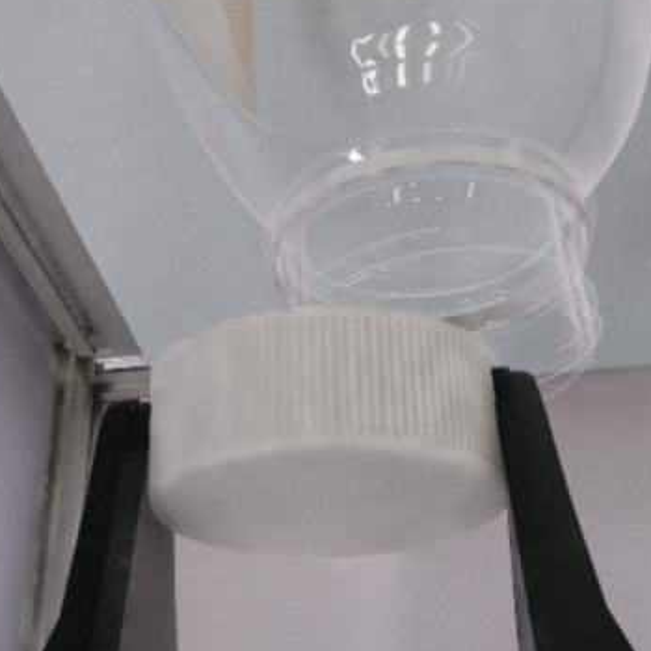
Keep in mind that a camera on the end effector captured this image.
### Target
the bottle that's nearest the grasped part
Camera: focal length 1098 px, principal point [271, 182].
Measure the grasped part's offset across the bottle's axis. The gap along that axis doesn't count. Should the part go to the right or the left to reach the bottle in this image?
The right
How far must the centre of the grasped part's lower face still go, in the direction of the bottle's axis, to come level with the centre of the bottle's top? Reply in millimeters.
2 mm
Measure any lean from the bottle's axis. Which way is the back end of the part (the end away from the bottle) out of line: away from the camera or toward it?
Away from the camera
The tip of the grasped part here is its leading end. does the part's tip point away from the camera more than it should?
no
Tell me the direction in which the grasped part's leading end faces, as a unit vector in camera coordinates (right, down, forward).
[-0.01, -0.83, 0.56]
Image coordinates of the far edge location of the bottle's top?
[442, 427]
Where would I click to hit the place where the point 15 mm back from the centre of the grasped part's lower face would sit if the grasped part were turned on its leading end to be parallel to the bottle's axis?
[330, 501]
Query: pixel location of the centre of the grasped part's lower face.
[324, 383]
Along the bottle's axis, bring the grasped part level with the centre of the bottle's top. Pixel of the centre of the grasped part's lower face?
[323, 367]
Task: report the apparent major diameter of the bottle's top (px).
302 px
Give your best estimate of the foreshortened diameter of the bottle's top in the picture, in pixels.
139 px
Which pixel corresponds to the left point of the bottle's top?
[292, 373]
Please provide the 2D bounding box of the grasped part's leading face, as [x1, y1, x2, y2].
[151, 302, 499, 445]
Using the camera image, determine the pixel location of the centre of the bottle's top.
[442, 363]
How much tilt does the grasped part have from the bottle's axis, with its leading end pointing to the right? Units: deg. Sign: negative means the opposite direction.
1
